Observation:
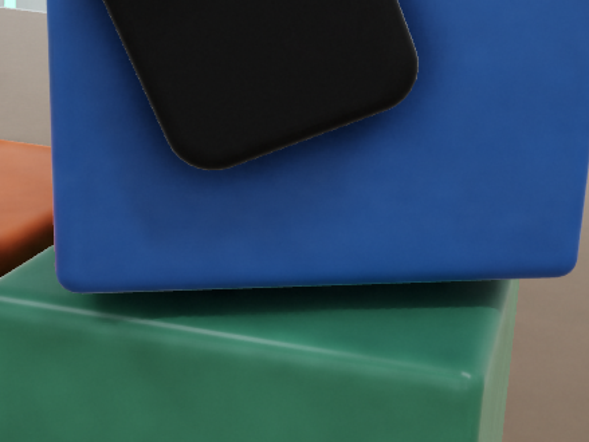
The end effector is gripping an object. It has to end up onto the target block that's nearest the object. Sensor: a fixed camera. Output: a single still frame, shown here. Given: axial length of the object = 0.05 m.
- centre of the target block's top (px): (295, 239)
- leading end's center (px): (303, 204)
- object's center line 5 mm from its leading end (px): (305, 164)
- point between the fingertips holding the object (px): (326, 91)
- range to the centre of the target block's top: 11.2 cm
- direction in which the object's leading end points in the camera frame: [-0.07, 0.96, 0.26]
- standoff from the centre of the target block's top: 3 mm
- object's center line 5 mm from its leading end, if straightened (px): (305, 164)
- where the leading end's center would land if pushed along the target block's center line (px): (302, 227)
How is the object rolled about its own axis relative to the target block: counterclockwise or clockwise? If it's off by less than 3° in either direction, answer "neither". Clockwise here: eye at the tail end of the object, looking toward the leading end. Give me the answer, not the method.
counterclockwise
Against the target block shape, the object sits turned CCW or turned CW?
CCW
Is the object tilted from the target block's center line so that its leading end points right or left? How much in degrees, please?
0°
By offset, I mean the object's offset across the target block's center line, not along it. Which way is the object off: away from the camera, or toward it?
away
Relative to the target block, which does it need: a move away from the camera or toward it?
toward
